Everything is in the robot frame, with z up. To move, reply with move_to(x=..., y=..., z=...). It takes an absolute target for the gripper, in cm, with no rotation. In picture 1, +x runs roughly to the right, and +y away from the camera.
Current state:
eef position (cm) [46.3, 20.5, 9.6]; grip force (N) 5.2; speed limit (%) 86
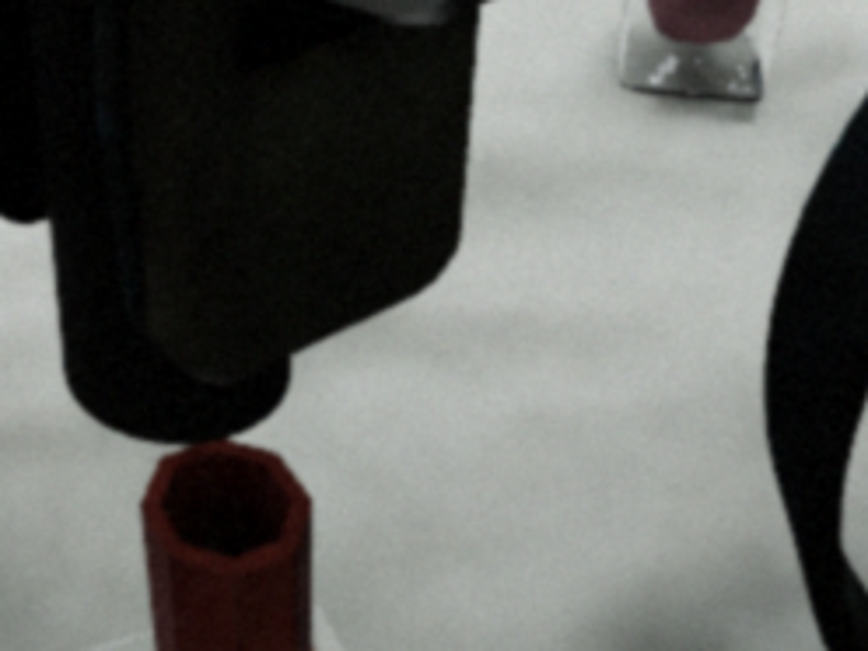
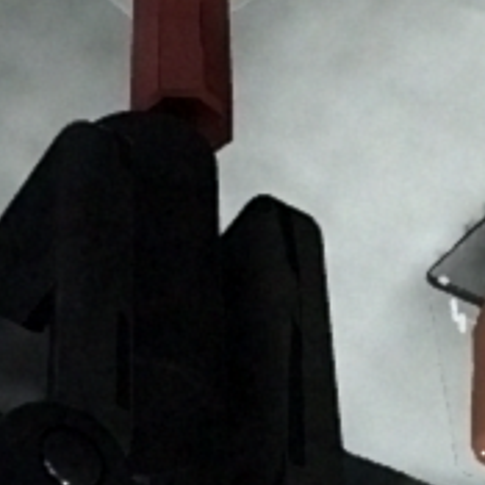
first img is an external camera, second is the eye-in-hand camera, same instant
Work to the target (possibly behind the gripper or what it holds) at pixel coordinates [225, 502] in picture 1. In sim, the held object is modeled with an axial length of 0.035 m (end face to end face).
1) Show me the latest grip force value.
5.2 N

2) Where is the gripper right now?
[46.3, 20.5, 9.6]

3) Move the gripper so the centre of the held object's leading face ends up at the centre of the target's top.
move_to(x=46.6, y=20.0, z=8.6)

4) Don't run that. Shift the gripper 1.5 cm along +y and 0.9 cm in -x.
move_to(x=45.4, y=22.0, z=9.6)
